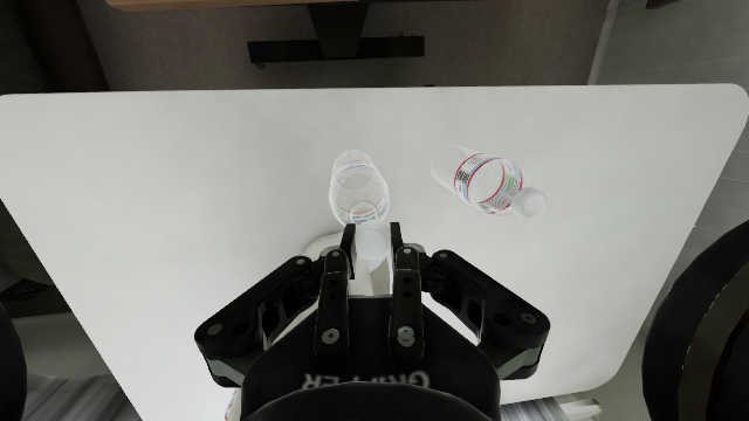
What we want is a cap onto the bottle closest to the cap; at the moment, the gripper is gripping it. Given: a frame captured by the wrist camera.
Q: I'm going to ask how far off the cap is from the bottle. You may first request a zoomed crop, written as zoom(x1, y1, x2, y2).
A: zoom(300, 190, 420, 310)
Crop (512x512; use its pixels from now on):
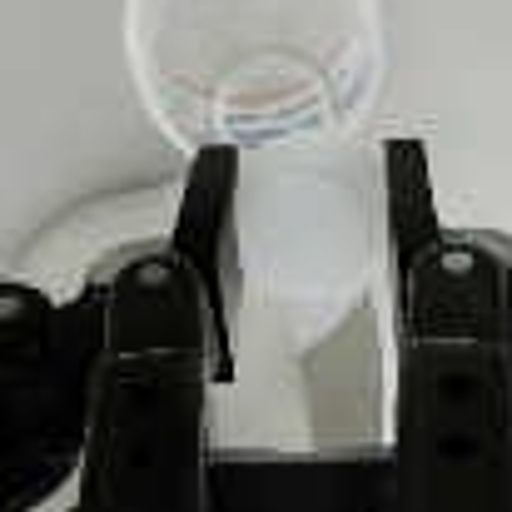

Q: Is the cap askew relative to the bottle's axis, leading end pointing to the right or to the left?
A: right

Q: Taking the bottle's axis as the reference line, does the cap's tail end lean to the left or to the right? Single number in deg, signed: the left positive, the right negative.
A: +8

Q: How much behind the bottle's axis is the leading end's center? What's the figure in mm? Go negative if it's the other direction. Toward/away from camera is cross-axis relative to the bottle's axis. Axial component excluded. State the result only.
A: +2.9

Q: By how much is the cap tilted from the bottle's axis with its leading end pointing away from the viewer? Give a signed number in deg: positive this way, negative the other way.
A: -2

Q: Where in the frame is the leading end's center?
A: (312, 200)

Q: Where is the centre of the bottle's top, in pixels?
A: (275, 128)

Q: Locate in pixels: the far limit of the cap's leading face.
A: (328, 266)

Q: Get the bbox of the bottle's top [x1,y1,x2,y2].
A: [219, 75, 331, 178]

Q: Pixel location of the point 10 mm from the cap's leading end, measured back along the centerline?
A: (312, 231)

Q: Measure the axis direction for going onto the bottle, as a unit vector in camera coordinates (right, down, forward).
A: [-0.13, -0.37, 0.92]

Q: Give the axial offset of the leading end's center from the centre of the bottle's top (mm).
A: 26.9

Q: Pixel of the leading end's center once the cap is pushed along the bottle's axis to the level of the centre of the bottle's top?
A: (295, 136)
